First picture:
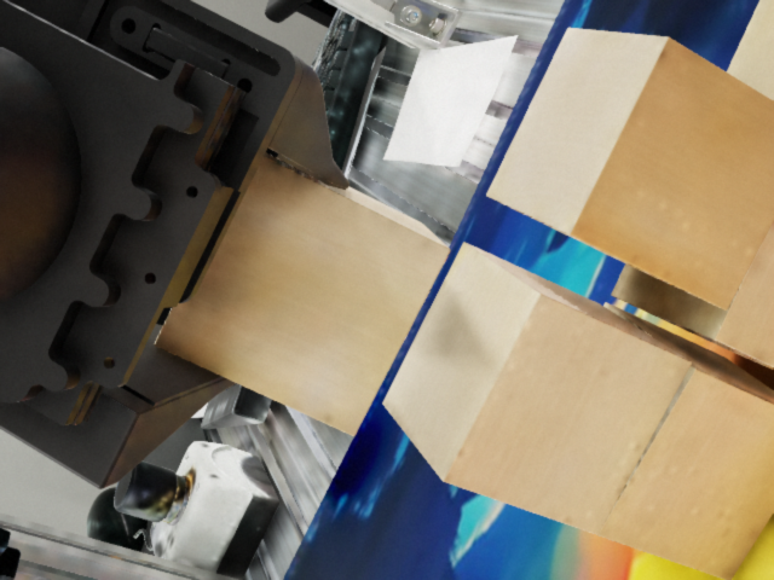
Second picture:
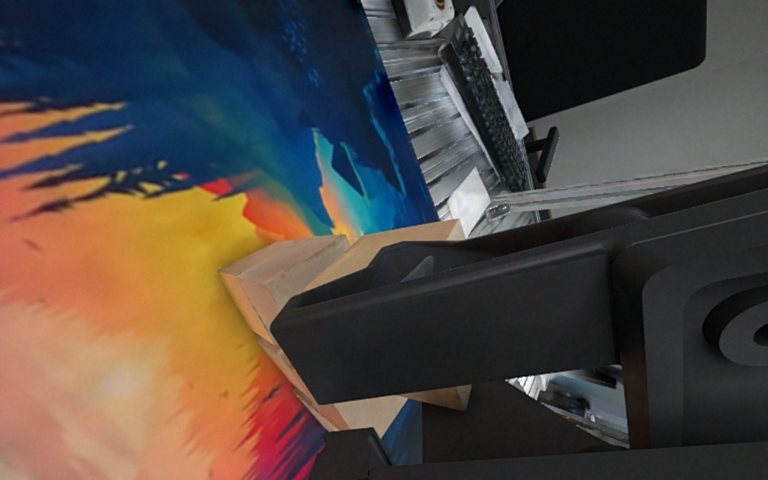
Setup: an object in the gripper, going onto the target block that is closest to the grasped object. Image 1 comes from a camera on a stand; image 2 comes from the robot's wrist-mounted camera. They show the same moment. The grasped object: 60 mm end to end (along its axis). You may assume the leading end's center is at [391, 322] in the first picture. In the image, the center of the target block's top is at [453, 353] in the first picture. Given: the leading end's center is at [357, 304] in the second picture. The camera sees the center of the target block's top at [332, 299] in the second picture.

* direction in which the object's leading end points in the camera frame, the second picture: [-0.82, 0.13, 0.56]
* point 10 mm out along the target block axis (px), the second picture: [341, 301]

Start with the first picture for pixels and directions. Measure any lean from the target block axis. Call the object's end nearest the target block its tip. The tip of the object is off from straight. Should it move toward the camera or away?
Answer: away
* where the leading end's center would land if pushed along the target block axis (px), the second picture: [335, 298]
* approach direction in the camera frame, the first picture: [0.84, 0.36, 0.40]
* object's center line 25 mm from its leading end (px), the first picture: [315, 286]
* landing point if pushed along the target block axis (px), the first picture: [453, 347]
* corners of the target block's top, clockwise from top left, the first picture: [463, 240], [541, 292], [442, 483], [380, 404]

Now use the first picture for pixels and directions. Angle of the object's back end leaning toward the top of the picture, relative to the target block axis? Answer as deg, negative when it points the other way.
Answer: +3

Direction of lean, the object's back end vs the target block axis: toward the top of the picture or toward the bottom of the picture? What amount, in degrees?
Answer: 3° up
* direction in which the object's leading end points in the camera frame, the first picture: [0.89, 0.43, 0.17]
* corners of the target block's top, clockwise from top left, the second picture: [264, 285], [345, 233], [380, 309], [316, 371]

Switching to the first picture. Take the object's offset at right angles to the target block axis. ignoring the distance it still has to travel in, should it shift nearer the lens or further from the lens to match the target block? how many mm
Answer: nearer the lens, 1.7 mm
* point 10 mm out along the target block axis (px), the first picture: [426, 342]
